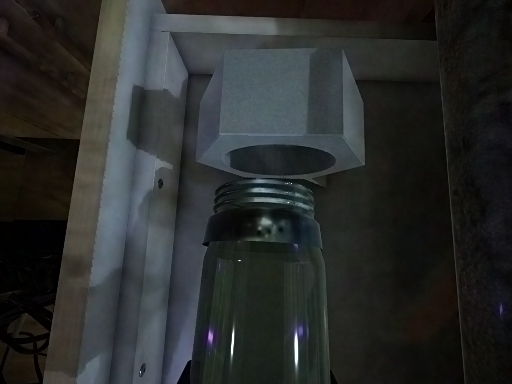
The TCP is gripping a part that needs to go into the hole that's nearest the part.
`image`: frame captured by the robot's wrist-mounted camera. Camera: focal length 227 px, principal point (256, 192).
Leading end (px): (264, 196)
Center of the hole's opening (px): (277, 163)
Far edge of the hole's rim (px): (276, 175)
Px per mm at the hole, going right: 1.6
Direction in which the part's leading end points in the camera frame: [0.05, -0.95, 0.32]
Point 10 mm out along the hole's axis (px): (277, 179)
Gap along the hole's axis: 20 mm
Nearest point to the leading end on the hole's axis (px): (276, 195)
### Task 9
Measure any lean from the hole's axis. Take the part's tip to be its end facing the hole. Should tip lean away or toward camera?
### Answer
toward
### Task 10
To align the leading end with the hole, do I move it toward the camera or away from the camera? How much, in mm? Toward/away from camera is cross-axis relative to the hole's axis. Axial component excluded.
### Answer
Can't tell exactly from this view: probably between 9 mm toward and 1 mm away. A closer look or another angle would help.
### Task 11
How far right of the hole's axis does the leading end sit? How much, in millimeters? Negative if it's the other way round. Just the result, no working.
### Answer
-8
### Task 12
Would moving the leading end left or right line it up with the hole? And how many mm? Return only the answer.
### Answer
8 mm right
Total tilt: 11°
